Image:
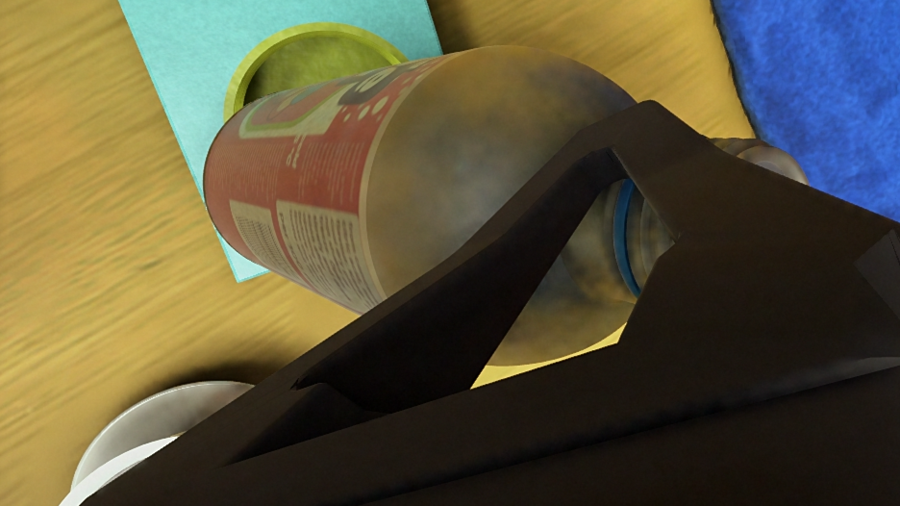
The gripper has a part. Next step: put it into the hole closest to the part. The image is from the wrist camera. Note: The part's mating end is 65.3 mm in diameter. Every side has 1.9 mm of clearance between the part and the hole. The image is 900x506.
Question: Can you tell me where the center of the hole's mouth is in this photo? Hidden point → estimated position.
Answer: [334, 120]
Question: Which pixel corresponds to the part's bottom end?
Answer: [307, 181]
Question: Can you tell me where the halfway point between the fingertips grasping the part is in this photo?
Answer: [664, 193]
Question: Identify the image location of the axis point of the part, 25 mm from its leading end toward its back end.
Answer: [332, 184]
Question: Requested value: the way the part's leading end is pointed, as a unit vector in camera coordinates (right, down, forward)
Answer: [-0.67, -0.04, 0.74]
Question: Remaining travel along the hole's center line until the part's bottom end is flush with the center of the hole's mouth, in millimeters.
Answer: Can't tell exactly from nearly end-on: about 0 to 29 mm. A side view would settle it.
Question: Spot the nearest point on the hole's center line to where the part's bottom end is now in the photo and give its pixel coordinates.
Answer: [335, 123]
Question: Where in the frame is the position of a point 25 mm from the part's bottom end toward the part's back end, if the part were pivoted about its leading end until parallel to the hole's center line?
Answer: [305, 191]
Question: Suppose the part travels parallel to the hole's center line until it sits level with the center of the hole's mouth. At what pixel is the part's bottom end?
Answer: [308, 173]
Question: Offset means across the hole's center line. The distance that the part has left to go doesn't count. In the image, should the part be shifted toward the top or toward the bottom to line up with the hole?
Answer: Toward the top
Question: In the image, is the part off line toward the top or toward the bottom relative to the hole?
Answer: Toward the bottom
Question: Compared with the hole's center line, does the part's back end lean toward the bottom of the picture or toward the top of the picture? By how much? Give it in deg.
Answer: up, 3°
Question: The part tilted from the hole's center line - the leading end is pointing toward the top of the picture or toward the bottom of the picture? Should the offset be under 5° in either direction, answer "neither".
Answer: neither
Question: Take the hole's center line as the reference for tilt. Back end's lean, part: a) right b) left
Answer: a
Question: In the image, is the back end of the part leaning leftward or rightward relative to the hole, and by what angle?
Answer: Rightward, 19°
